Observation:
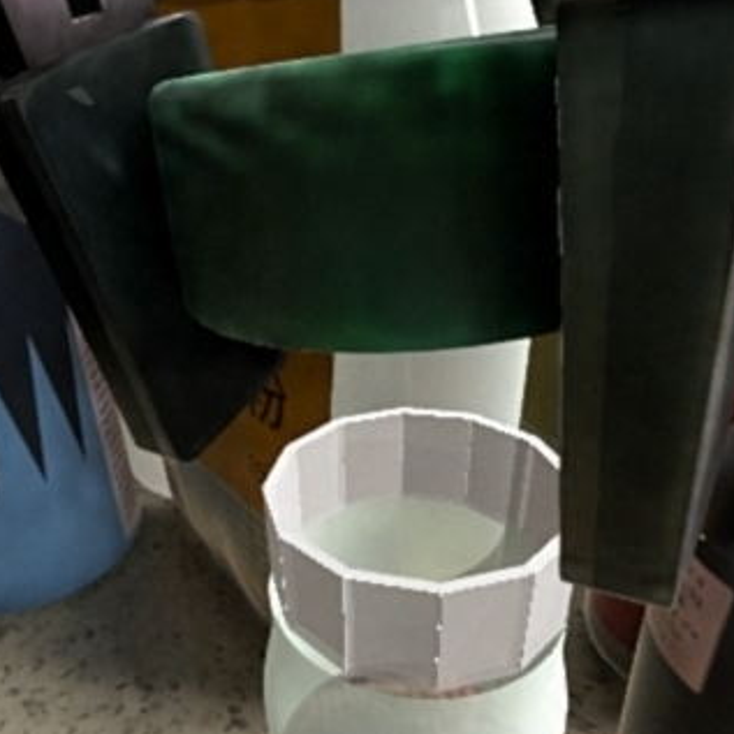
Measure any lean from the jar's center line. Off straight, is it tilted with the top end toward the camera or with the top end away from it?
Top away
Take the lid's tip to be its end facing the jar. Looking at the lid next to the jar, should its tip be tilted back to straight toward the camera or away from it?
Its tip should be tilted back away from the camera.
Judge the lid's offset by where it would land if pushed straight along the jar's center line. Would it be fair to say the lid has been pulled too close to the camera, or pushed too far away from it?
pulled
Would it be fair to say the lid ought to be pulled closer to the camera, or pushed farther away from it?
pushed
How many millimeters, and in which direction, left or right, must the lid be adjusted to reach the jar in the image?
1.4 mm, right
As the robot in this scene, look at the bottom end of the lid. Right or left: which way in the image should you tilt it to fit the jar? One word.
left
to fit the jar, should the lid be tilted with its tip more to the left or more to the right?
left
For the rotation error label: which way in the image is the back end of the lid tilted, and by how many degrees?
Left, 3°
